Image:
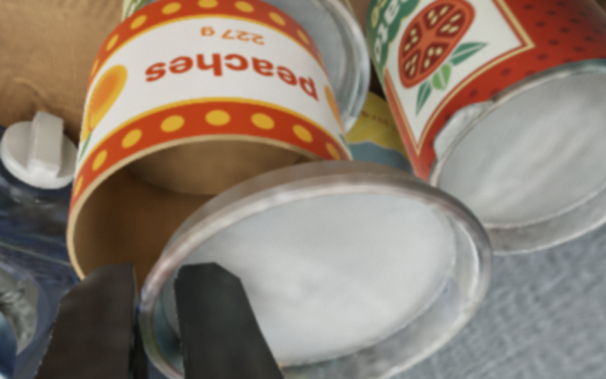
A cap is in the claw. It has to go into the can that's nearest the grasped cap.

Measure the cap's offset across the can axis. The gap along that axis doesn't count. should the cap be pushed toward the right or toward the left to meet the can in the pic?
toward the left
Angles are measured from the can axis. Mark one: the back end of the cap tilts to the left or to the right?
right
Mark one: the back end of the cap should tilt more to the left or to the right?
left
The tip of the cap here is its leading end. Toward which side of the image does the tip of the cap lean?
Left
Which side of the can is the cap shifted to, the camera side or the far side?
The camera side, 6.2 mm.
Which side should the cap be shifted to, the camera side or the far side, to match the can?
The far side, 6.2 mm.
